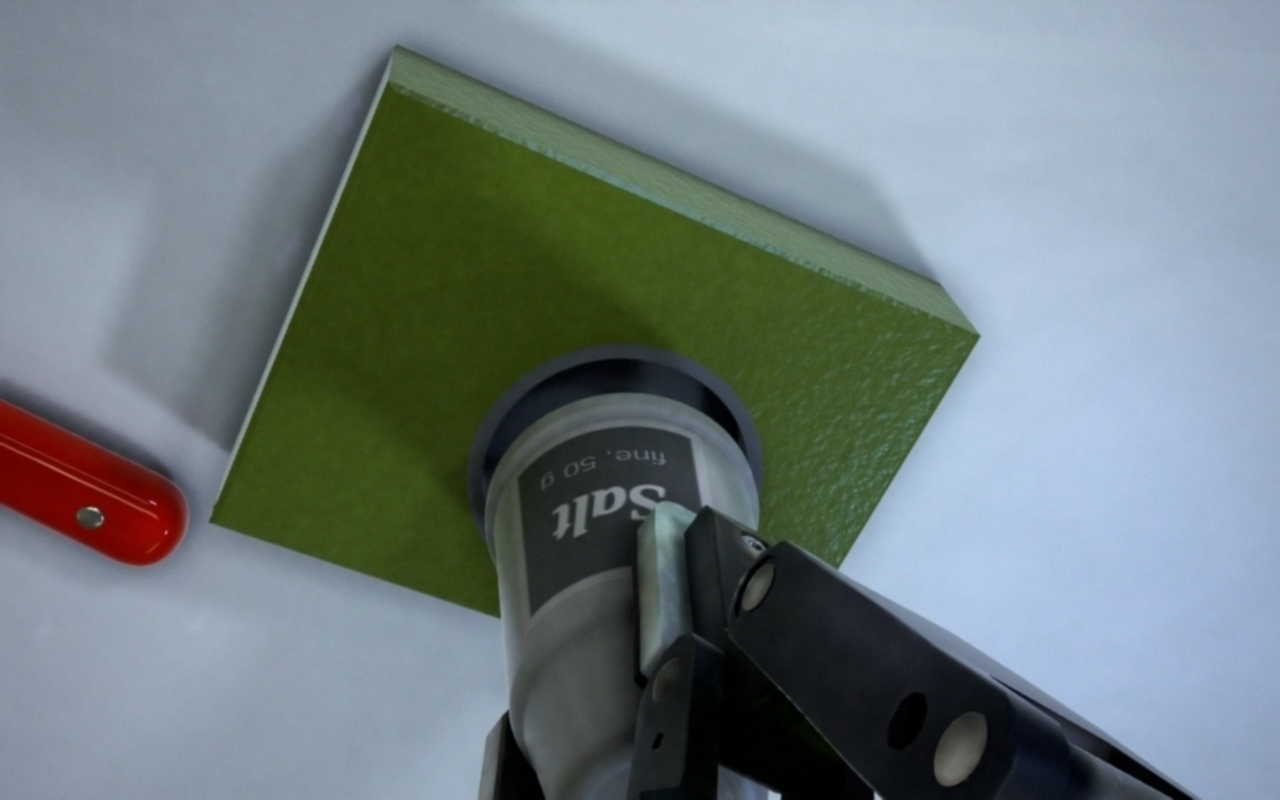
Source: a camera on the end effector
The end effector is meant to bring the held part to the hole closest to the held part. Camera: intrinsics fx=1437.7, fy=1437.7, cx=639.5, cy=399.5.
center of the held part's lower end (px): (621, 508)
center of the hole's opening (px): (616, 480)
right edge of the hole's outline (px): (747, 456)
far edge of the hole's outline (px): (635, 589)
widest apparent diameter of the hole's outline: 267 px
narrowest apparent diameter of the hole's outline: 231 px
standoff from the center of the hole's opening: 11.4 mm
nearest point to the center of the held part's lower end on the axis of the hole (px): (622, 513)
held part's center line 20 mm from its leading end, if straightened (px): (632, 573)
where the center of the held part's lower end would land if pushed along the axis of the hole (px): (615, 475)
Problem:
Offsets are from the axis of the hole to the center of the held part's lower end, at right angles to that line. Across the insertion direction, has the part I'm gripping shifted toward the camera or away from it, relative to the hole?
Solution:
It has shifted toward the camera.
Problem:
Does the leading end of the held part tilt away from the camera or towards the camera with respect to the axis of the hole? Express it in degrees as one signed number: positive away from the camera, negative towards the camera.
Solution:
-2.2
